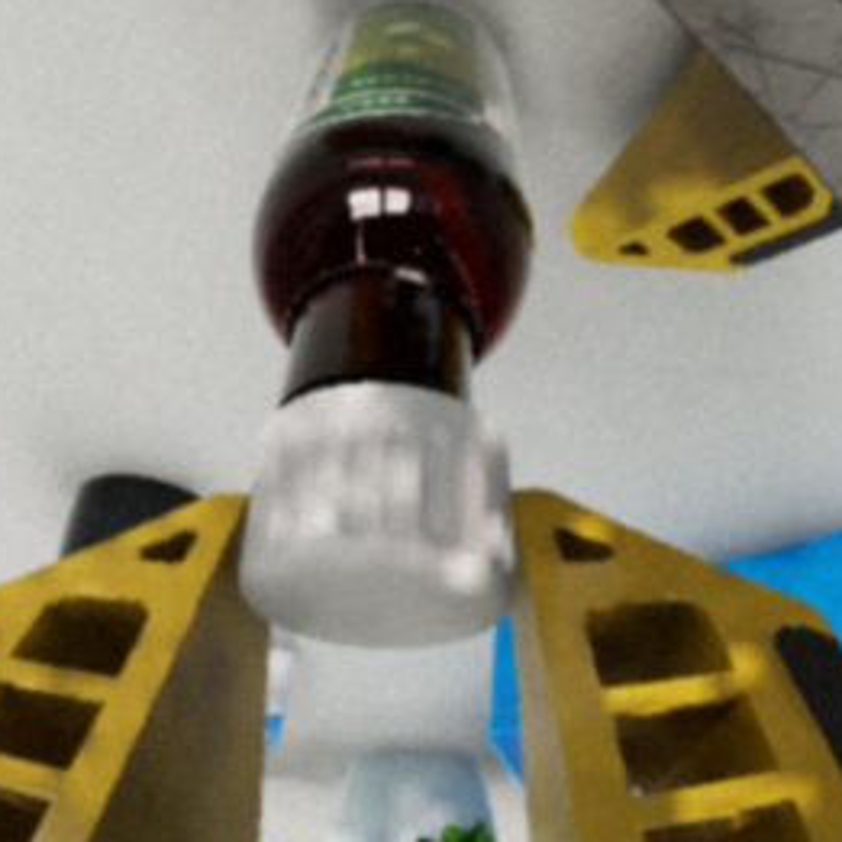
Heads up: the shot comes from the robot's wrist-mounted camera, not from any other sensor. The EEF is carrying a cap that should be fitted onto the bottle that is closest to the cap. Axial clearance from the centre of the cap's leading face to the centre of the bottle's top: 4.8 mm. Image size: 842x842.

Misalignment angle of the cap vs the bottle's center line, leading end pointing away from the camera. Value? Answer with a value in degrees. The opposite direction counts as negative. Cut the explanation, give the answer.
-5
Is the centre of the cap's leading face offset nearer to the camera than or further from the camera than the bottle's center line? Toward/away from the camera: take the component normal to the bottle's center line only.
nearer
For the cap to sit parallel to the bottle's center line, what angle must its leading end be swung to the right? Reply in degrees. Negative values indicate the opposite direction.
+1
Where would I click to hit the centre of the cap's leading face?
(384, 458)
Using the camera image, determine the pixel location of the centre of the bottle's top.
(372, 441)
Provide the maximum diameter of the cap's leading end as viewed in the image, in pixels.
249 px
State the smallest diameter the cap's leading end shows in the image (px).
133 px
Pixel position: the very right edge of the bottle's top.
(473, 450)
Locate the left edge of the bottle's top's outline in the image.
(271, 430)
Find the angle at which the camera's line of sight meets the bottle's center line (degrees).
51°
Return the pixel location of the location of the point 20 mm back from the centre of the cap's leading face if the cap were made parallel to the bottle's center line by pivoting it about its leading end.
(372, 606)
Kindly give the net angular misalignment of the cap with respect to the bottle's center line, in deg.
5°
